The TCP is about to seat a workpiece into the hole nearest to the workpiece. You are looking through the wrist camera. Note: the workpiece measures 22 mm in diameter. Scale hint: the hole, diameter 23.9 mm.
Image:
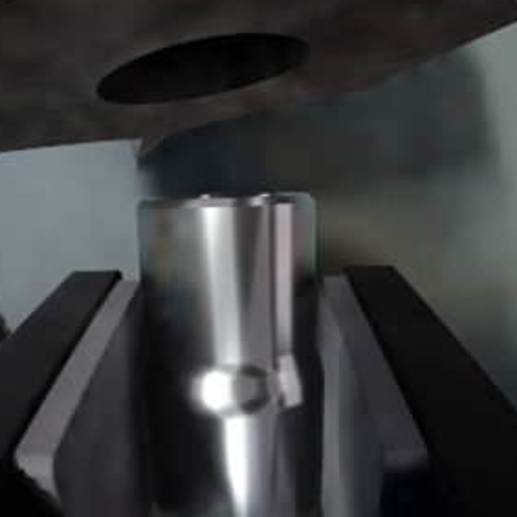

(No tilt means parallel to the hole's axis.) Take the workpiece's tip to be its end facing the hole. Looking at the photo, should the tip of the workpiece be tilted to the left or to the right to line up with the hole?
To the left.

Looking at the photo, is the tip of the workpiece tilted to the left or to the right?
To the right.

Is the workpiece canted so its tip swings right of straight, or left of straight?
Right

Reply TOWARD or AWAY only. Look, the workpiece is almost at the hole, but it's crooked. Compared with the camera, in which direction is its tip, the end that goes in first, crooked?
TOWARD

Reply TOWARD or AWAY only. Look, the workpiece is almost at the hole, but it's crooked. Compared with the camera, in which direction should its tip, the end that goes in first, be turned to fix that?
AWAY

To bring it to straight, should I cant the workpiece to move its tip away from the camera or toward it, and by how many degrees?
Tip away from the camera, 4°
